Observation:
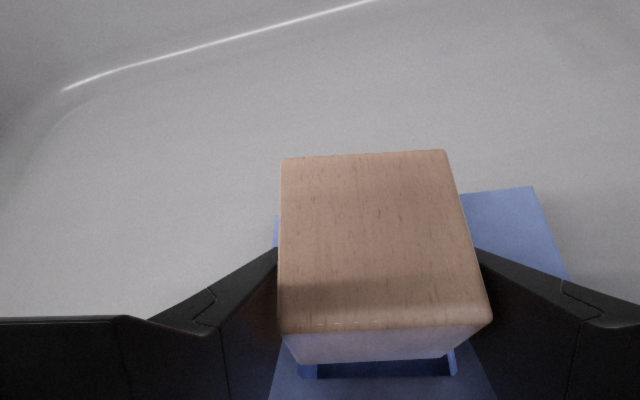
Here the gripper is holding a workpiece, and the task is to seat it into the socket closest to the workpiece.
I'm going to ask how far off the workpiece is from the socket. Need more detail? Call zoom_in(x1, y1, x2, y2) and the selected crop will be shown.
zoom_in(200, 90, 510, 400)
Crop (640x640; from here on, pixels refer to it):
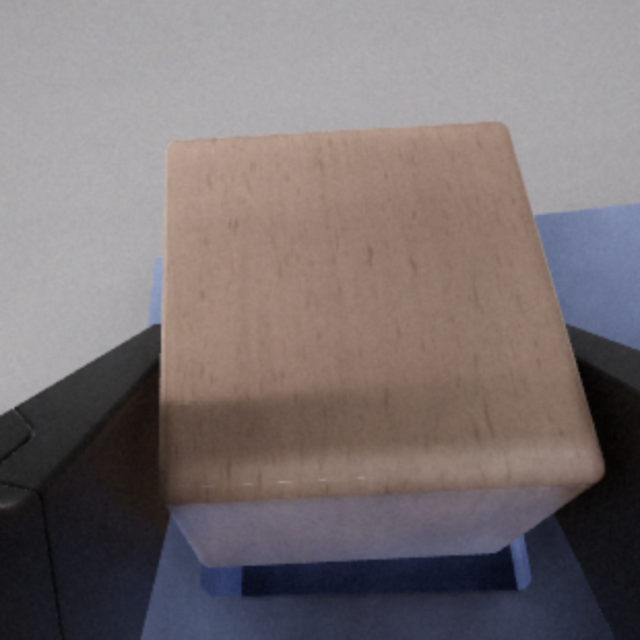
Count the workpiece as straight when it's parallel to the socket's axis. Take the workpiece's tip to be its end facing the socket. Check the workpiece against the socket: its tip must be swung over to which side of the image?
Right
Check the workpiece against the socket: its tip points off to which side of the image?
Left
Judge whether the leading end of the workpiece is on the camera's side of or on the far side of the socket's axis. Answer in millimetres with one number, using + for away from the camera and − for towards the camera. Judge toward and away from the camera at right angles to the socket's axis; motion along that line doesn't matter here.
1
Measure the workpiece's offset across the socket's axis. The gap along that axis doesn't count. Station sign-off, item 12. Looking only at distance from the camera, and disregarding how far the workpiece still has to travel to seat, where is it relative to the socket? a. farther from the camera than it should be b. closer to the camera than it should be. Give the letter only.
a
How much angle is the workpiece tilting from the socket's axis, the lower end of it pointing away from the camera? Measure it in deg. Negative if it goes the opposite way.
7.1
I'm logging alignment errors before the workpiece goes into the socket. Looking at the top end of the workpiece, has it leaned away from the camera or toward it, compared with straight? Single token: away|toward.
toward
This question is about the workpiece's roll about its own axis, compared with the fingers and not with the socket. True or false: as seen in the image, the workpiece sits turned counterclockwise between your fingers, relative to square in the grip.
True
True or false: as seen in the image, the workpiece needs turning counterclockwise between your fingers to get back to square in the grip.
False
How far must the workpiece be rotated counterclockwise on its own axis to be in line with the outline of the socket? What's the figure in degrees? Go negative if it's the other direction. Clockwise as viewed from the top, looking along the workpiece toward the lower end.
-3.0
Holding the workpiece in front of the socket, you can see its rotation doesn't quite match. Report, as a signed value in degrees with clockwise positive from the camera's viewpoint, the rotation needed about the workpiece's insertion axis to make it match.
+3.0 degrees
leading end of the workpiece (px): (335, 410)
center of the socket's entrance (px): (349, 429)
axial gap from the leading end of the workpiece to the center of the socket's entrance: 7 mm
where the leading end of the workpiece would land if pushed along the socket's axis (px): (340, 426)
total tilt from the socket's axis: 11.7°
